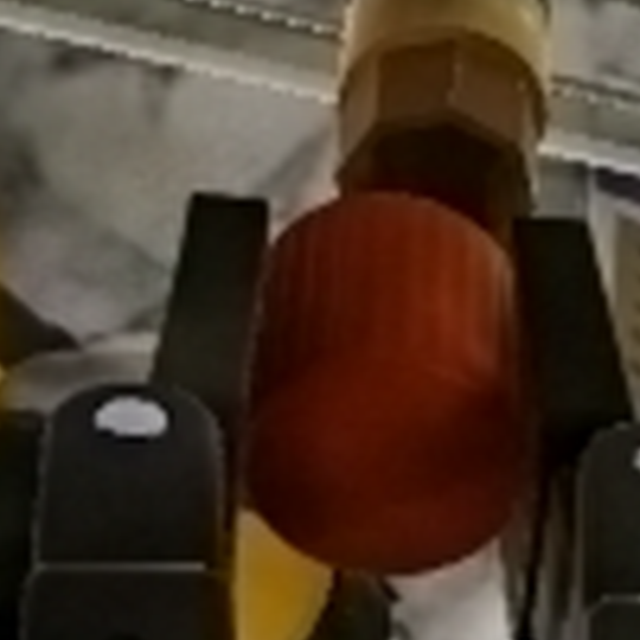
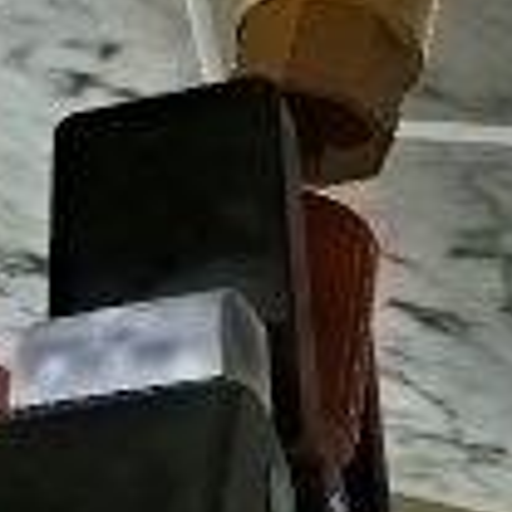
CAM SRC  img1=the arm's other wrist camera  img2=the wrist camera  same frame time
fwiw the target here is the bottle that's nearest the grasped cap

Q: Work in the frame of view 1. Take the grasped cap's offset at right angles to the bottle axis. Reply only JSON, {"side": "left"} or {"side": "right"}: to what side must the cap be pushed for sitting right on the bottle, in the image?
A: {"side": "right"}

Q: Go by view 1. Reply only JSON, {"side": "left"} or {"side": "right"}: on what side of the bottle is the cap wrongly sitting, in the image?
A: {"side": "left"}

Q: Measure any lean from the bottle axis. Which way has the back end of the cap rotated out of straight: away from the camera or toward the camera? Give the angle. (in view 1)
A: Toward the camera, 8°
